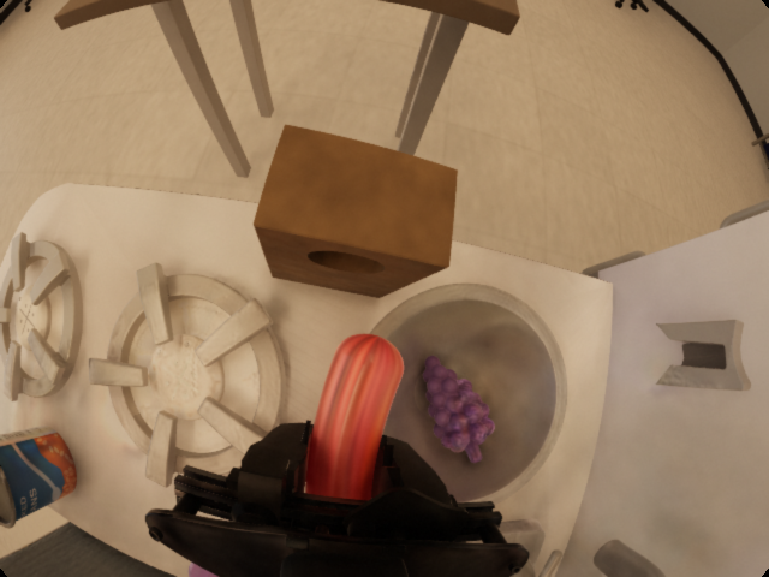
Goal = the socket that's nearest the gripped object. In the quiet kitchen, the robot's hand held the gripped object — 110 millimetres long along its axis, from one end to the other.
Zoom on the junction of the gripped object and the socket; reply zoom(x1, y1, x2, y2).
zoom(240, 110, 670, 540)
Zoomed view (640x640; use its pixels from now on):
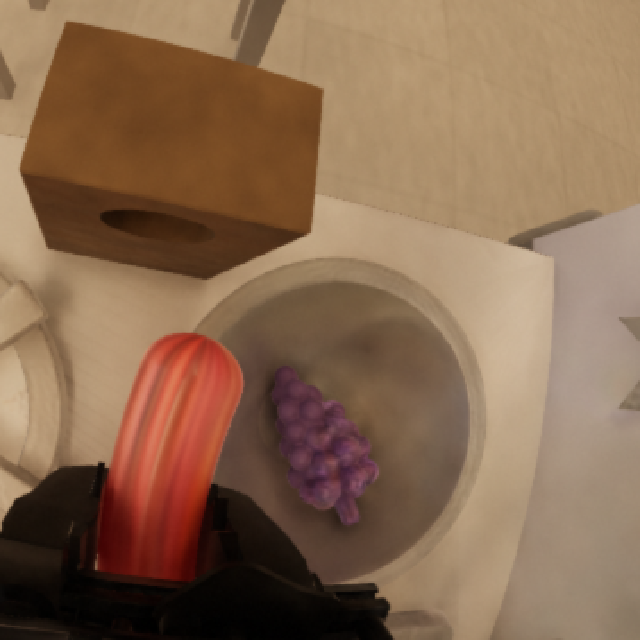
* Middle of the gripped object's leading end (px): (193, 333)
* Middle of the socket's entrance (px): (156, 227)
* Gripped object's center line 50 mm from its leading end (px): (167, 521)
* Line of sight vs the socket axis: 76 degrees
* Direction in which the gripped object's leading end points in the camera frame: [0.14, -0.99, 0.10]
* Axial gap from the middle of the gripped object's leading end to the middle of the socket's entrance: 26 mm
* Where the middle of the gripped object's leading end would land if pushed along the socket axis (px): (209, 230)
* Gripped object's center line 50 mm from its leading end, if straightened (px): (164, 526)
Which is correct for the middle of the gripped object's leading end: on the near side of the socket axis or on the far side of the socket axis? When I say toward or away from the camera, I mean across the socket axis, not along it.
Near side
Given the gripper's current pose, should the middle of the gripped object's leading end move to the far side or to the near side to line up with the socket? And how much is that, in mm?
Far side, 6 mm
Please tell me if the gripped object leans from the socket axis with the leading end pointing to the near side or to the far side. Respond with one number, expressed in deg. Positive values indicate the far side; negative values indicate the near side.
-5
